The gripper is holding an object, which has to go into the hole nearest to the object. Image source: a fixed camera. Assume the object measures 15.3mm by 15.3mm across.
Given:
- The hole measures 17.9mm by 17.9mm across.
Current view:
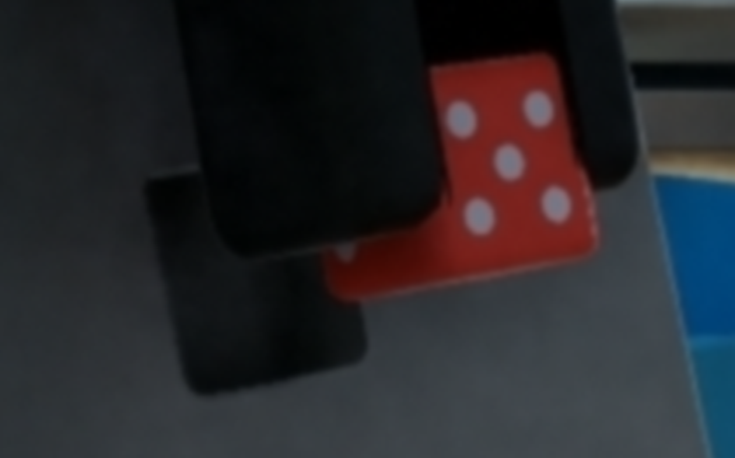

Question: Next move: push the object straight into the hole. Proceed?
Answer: Not yet. Move the object 3 mm toward the bottom of the picture. Then guide it straight in.
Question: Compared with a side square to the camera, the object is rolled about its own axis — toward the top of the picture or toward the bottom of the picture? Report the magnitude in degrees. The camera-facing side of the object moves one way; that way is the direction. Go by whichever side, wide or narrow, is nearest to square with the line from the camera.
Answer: Up, 4°
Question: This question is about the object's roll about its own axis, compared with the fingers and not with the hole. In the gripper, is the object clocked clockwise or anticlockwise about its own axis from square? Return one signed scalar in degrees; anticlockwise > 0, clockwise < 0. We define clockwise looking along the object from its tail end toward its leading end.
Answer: 0
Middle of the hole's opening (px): x=258, y=268
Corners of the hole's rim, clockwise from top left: x=140, y=172, x=326, y=142, x=372, y=361, x=188, y=400
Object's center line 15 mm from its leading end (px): x=507, y=162
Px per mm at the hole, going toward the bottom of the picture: 12.8
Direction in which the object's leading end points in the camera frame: [-0.64, 0.12, 0.76]
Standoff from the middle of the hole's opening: 19 mm
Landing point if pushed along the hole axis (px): x=247, y=229
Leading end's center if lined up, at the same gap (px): x=400, y=233
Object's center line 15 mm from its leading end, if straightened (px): x=511, y=159
